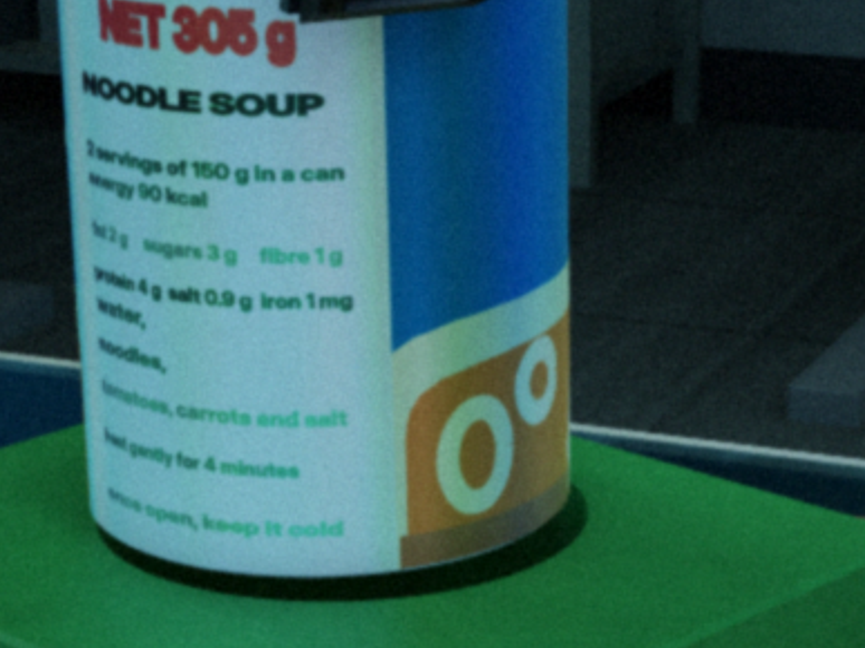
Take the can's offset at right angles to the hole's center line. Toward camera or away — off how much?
3.9 mm away from the camera.
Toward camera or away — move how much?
3.9 mm toward the camera.
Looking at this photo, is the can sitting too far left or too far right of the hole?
It's sitting too far left.
